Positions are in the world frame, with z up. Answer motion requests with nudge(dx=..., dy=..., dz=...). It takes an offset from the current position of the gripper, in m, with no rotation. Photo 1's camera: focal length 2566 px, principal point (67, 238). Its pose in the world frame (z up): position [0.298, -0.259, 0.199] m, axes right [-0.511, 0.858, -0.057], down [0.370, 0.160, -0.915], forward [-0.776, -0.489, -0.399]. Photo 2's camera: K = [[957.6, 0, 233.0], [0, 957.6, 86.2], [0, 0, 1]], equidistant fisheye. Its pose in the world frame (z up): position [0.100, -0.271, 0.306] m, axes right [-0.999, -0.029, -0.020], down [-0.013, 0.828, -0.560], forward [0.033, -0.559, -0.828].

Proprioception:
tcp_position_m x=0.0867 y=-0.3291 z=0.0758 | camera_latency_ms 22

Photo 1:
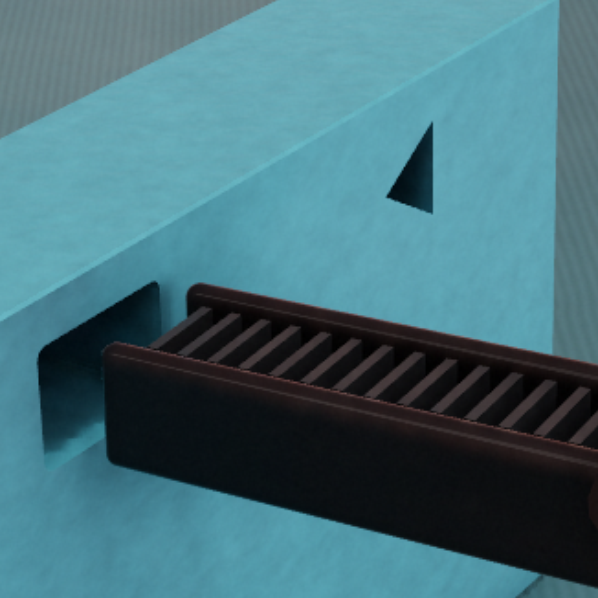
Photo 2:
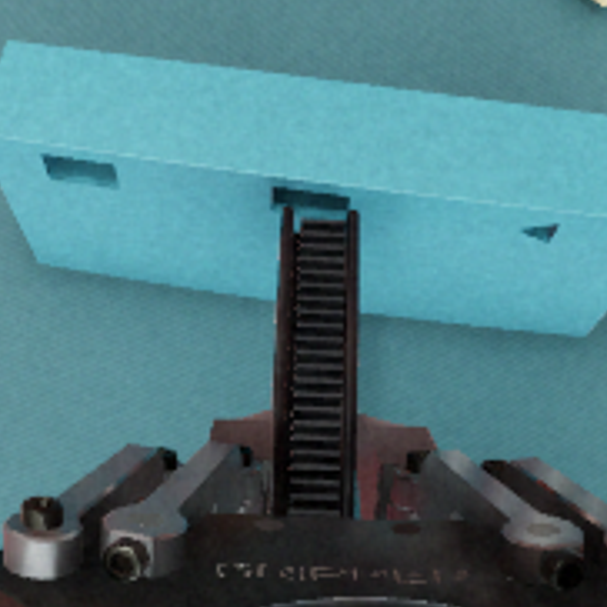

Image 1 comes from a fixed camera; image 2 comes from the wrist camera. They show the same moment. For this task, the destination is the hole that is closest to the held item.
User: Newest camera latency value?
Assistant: 22 ms
